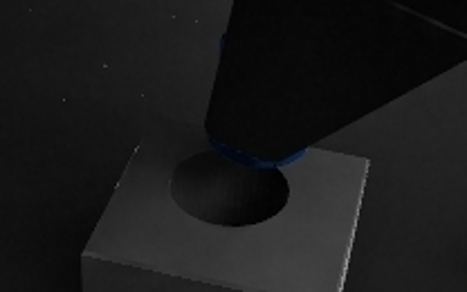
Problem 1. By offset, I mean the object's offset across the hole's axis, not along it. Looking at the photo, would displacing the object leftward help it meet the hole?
Yes
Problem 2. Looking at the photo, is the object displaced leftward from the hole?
No
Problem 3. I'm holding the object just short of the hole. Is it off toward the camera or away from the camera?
It's off away from the camera.
